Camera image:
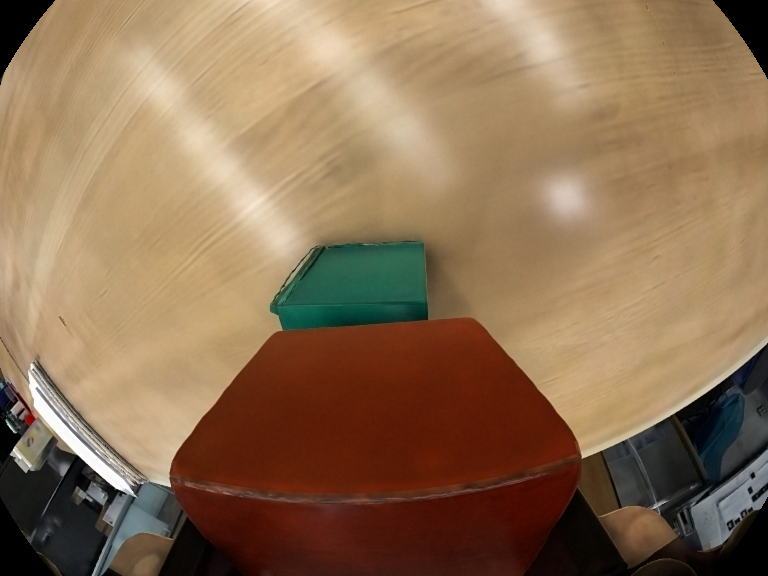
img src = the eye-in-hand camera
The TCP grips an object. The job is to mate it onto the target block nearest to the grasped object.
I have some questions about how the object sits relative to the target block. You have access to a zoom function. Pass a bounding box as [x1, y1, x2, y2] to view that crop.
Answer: [150, 196, 530, 576]
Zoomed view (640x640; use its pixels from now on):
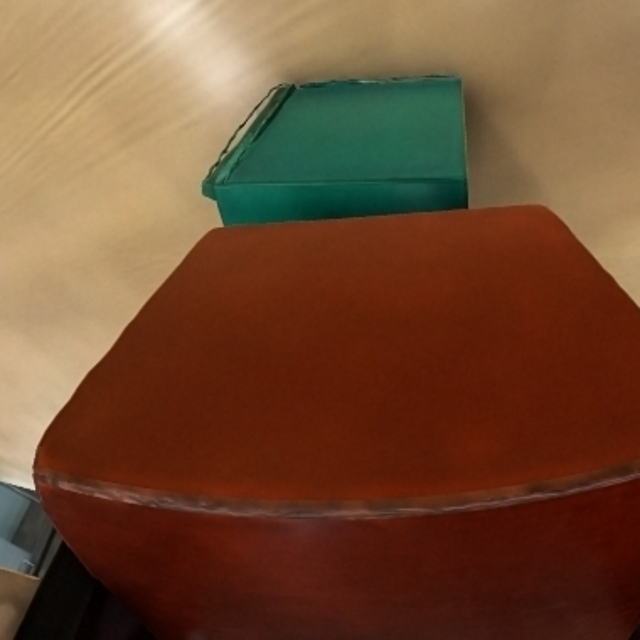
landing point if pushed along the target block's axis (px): (396, 293)
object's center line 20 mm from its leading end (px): (390, 441)
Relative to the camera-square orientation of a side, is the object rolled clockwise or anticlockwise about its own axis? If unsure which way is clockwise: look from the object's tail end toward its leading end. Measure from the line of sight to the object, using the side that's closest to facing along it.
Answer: anticlockwise
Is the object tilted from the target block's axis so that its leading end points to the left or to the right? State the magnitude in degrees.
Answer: 4.2° left
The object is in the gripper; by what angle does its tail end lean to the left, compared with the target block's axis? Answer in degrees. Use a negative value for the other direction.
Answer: -4.2
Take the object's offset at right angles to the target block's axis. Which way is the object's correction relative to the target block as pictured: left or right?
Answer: Left
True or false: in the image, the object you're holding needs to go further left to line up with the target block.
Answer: True
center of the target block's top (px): (345, 283)
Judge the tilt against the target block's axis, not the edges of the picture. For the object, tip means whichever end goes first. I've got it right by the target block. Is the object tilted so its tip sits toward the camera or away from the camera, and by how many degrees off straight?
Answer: Tip away from the camera, 15.6°
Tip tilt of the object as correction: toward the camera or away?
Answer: As correction, the tip should be tilted 15.6° toward the camera.
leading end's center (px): (388, 355)
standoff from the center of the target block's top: 14.8 mm
